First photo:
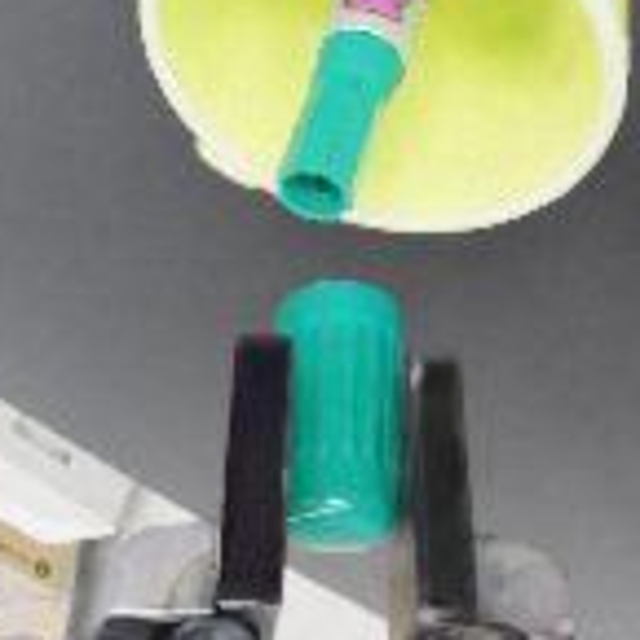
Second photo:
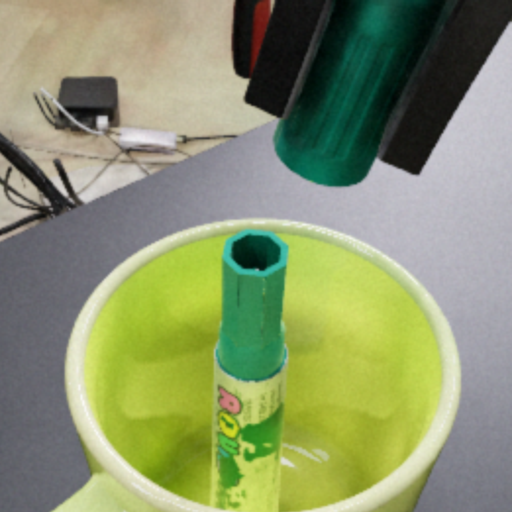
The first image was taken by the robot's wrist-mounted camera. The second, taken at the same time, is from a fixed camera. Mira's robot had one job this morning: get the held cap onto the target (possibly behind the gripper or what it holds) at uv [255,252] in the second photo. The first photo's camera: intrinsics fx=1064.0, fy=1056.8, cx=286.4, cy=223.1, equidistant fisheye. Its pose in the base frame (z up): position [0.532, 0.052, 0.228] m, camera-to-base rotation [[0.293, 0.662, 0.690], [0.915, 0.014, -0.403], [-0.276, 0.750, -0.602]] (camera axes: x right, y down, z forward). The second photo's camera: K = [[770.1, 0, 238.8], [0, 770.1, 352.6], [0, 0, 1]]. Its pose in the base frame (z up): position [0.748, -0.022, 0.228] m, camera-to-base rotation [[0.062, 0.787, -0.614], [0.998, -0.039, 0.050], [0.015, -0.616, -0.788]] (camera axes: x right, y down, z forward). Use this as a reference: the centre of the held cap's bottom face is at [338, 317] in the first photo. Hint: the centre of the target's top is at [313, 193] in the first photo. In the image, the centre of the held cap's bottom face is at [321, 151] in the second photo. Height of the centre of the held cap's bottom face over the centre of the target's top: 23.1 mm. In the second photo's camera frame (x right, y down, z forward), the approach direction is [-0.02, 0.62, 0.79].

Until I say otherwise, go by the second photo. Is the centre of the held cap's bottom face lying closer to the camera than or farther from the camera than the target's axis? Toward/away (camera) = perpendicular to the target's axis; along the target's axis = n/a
Farther
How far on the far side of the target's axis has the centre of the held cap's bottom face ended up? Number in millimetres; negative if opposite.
1.3
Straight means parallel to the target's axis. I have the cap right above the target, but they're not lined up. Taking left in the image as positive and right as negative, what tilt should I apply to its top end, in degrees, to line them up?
14°
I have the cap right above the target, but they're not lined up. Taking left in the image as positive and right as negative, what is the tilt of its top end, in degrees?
-14°
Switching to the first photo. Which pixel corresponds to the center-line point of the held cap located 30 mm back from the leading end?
[334, 515]
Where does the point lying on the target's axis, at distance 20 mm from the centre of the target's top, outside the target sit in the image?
[276, 295]
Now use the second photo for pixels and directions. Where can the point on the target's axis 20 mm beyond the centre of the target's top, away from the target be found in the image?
[259, 167]
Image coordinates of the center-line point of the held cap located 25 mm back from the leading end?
[379, 15]
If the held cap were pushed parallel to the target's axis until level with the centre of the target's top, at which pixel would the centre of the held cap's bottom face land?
[309, 251]
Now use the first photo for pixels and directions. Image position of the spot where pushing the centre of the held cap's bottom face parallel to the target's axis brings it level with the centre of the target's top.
[376, 195]
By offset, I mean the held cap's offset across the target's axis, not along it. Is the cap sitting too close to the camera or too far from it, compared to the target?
Too close
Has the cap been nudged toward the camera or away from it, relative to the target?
Toward it
